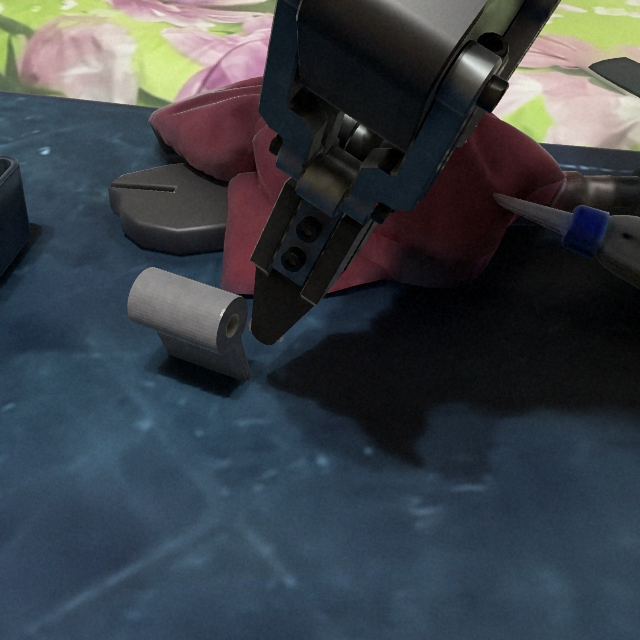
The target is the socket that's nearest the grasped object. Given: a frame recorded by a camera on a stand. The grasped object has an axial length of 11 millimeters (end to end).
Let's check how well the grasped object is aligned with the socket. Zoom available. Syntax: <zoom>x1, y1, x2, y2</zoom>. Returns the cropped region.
<zoom>220, 280, 320, 380</zoom>
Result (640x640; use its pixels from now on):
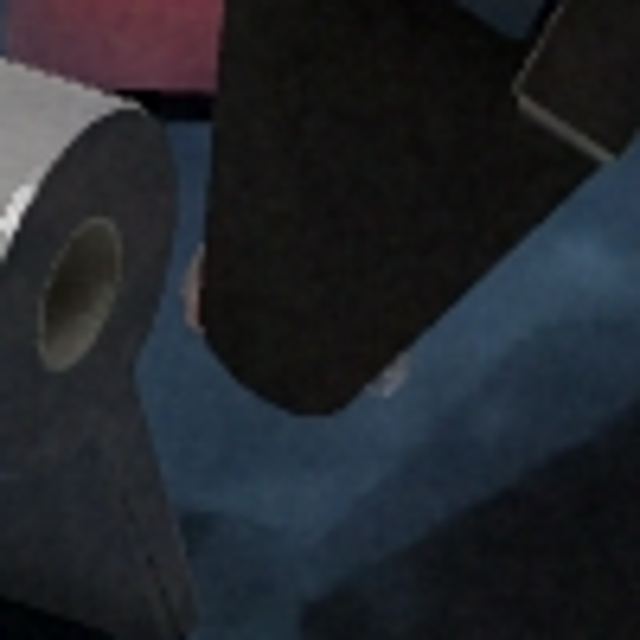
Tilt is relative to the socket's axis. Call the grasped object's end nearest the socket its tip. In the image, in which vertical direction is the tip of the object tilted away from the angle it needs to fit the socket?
Up
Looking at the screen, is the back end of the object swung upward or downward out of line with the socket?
downward
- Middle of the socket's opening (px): (79, 294)
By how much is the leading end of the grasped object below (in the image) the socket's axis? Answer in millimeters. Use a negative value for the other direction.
-3.4
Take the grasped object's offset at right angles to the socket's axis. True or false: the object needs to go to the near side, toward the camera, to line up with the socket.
True
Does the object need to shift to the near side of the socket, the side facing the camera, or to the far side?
near
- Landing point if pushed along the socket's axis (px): (141, 235)
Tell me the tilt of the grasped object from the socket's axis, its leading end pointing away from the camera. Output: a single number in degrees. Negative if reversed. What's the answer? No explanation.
-7
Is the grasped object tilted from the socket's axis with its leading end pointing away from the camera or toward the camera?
Toward
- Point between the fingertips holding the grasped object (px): (275, 378)
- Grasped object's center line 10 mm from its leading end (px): (386, 366)
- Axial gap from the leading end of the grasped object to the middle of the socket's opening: 3.0 mm
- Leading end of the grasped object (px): (199, 254)
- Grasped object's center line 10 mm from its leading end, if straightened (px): (396, 322)
